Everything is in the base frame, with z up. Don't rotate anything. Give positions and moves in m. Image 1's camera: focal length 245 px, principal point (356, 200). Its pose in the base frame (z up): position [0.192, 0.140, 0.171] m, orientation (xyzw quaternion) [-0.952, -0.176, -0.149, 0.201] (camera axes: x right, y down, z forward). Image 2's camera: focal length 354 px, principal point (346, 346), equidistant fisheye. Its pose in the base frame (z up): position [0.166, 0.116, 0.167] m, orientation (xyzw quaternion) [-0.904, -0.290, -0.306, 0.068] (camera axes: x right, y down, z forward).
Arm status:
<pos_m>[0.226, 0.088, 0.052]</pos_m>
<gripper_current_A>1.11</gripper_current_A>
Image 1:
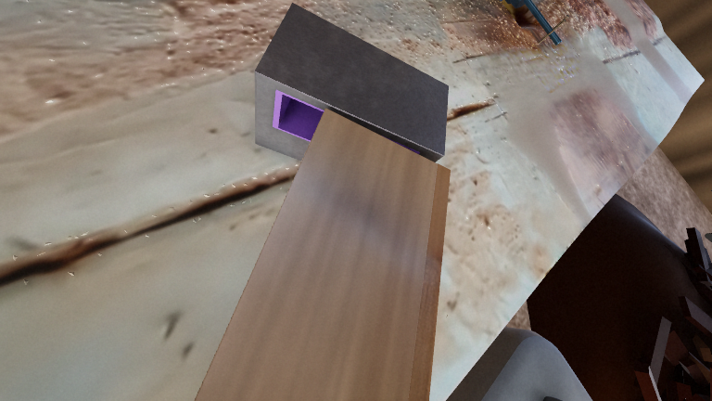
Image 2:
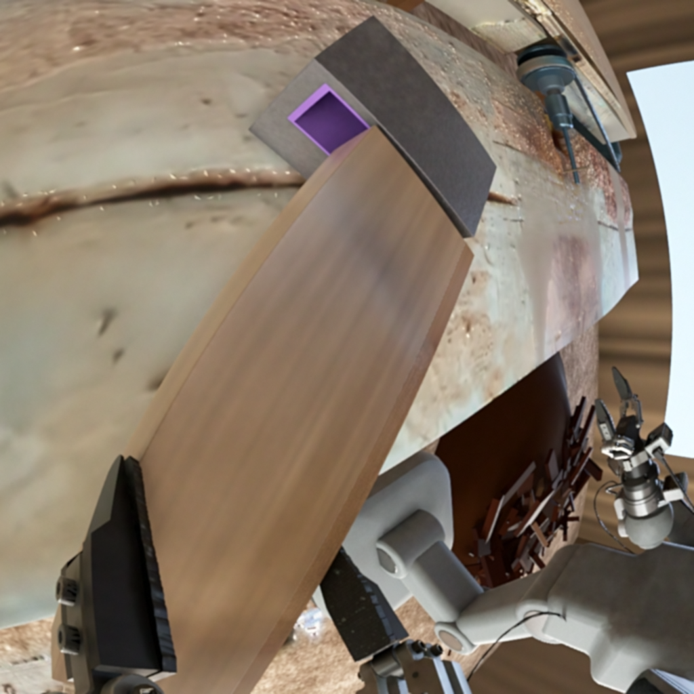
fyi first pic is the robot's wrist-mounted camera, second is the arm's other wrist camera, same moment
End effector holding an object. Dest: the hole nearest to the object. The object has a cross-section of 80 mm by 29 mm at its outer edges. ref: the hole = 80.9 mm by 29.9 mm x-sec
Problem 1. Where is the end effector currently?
[0.226, 0.088, 0.052]
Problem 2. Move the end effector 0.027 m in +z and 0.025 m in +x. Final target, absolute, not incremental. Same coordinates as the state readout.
[0.251, 0.088, 0.079]
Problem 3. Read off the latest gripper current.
1.11 A
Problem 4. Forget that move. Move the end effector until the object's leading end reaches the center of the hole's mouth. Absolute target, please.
[0.203, 0.091, 0.045]
